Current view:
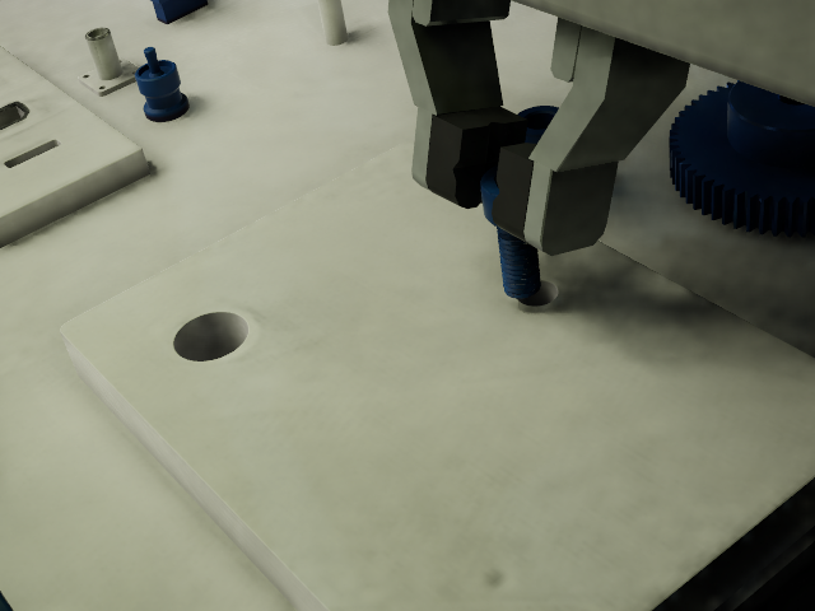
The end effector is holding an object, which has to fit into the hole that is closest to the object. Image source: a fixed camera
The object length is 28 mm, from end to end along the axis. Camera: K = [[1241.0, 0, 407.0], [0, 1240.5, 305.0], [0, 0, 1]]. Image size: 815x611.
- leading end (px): (522, 287)
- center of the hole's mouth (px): (536, 292)
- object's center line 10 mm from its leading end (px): (518, 250)
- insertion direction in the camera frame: [0.14, 0.78, 0.62]
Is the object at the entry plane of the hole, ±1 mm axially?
no
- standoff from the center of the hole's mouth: 4 mm
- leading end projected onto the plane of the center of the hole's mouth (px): (523, 302)
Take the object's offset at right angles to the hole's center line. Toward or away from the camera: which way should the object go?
Away from the camera
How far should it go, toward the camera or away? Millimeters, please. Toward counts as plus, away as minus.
-3 mm
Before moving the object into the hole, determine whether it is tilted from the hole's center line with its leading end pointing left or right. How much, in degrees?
0.4° left
